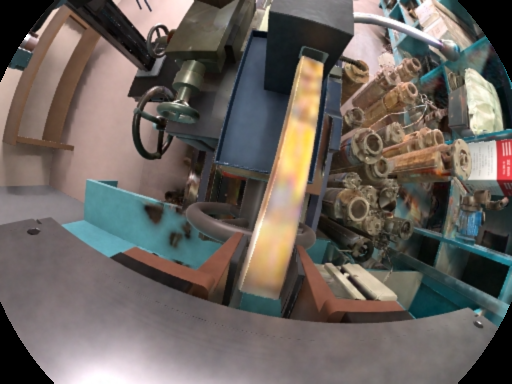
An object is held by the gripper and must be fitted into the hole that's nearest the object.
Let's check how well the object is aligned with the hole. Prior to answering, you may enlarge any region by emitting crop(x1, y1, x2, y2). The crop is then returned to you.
crop(250, 40, 370, 160)
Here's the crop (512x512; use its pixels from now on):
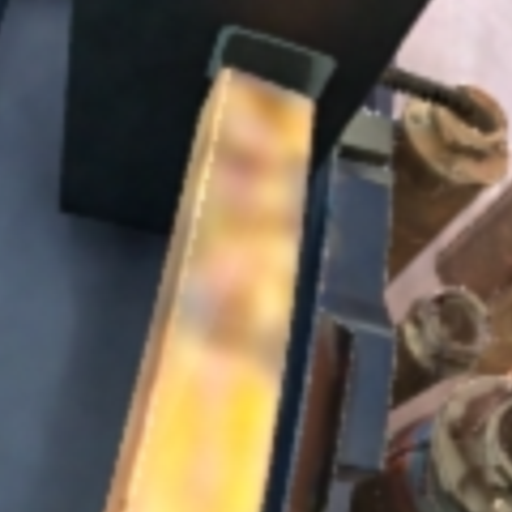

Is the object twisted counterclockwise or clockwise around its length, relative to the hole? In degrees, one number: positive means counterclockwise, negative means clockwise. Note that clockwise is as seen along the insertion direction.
-5

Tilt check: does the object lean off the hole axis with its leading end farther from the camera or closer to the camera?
Farther

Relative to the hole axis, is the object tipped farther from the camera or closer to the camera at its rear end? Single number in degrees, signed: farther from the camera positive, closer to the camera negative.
-8

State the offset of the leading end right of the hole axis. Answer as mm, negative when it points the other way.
-1.0

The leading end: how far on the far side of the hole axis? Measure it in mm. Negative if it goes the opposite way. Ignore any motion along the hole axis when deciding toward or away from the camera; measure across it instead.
-4.0

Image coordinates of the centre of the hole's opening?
(269, 68)

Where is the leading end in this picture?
(257, 103)

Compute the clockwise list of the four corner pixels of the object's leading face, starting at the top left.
(224, 60), (317, 96), (286, 143), (200, 111)

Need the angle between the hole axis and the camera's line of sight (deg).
49°

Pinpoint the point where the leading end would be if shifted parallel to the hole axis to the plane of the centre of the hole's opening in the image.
(266, 52)
